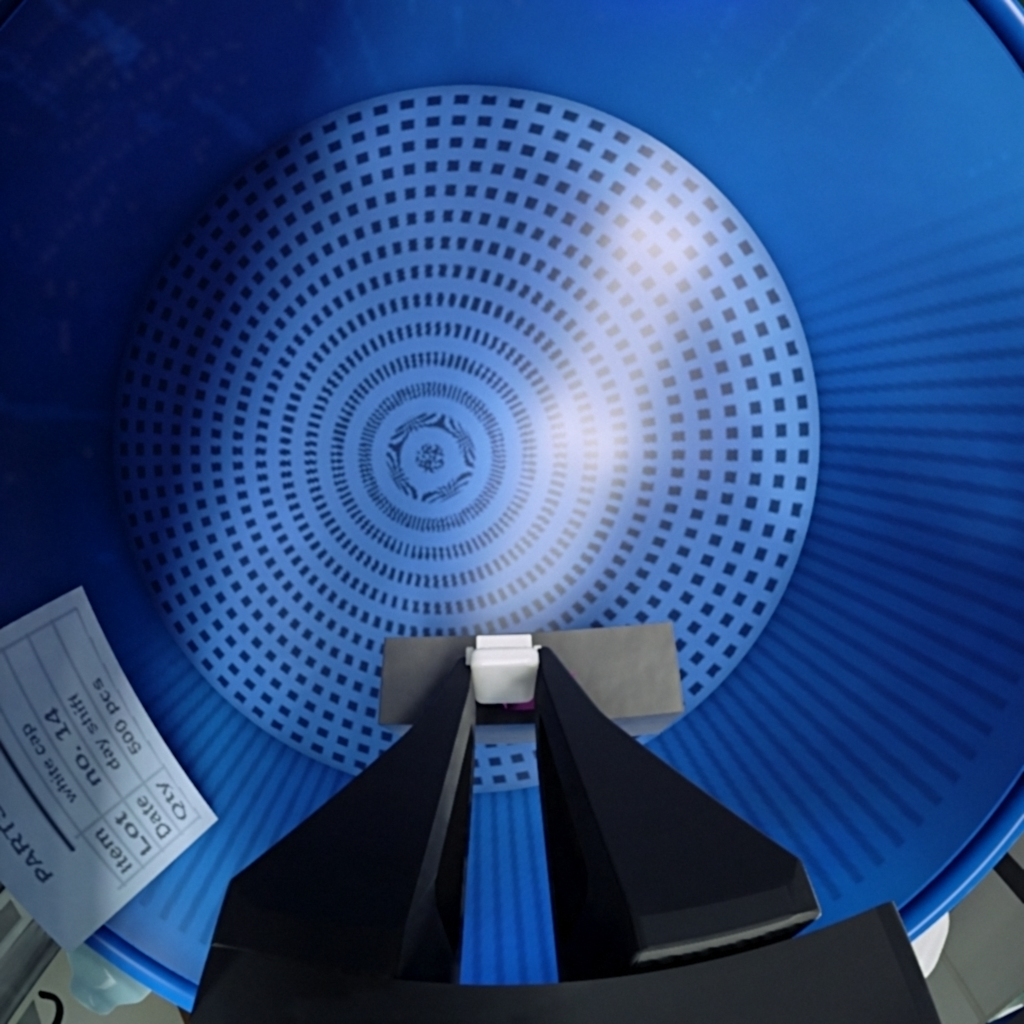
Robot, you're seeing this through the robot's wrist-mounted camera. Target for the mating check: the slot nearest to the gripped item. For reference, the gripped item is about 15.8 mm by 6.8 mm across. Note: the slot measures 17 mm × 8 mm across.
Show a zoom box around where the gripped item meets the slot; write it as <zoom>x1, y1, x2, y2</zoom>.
<zoom>370, 590, 600, 820</zoom>
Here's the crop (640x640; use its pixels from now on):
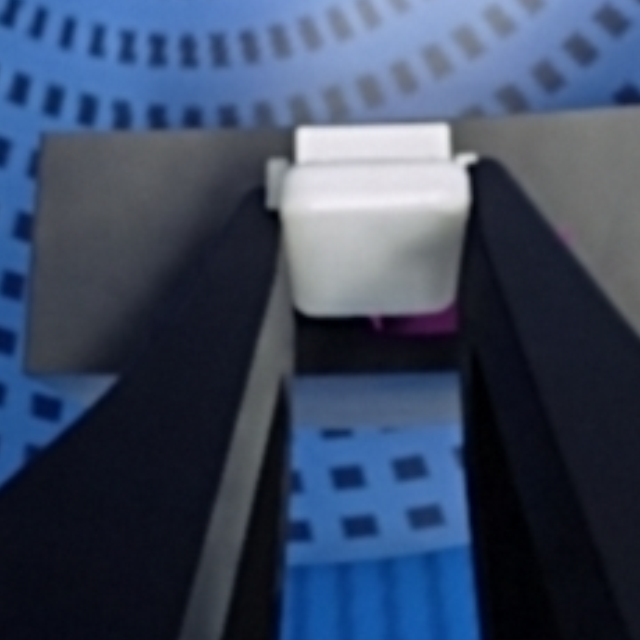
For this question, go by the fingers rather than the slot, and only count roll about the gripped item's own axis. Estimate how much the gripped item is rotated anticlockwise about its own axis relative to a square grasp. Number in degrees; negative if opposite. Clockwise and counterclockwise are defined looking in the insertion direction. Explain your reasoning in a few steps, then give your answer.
Across its leading end, its midline runs from (296, 283) to (448, 279)
Square in the fingers, that would run from (296, 281) to (448, 280)
So it's rolled about 1° anticlockwise
Answer: 1
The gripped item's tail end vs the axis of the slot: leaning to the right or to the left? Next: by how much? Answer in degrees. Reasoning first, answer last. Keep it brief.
Leading end at (372, 281)
20 mm back along its center line: (373, 185)
If it were straight, that would be at (340, 221)
The difference has a component of 32.3 px to the right
At about 13.55 px/mm, that's 32.3 / 13.55 = 2.4 mm
Its tail end leans asin(2.4 / 20) = 7° that way, so its leading end points to the left
Answer: 7 degrees right
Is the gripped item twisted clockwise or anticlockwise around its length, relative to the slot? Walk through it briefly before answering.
Across its leading end, its midline runs from (296, 283) to (448, 279)
Matched to the slot, that would run from (296, 281) to (448, 281)
So it's rolled about 2° anticlockwise
Answer: Anticlockwise
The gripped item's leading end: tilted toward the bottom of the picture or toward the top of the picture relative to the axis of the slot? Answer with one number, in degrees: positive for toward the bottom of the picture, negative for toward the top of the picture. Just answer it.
8
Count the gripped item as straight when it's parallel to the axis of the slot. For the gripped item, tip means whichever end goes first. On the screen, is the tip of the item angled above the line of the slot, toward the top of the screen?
No
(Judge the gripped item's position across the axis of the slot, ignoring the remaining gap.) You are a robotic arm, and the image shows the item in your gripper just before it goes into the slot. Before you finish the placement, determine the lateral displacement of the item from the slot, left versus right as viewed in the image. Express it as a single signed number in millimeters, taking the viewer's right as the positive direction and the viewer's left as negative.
-6.9 mm
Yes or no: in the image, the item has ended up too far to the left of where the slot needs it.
Yes
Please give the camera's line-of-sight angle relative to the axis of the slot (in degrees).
13
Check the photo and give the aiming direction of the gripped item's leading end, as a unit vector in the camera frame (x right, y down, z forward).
[-0.02, 0.66, 0.75]
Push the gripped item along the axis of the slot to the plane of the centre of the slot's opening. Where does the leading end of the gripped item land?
(379, 293)
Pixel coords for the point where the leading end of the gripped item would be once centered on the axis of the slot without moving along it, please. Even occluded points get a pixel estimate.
(452, 276)
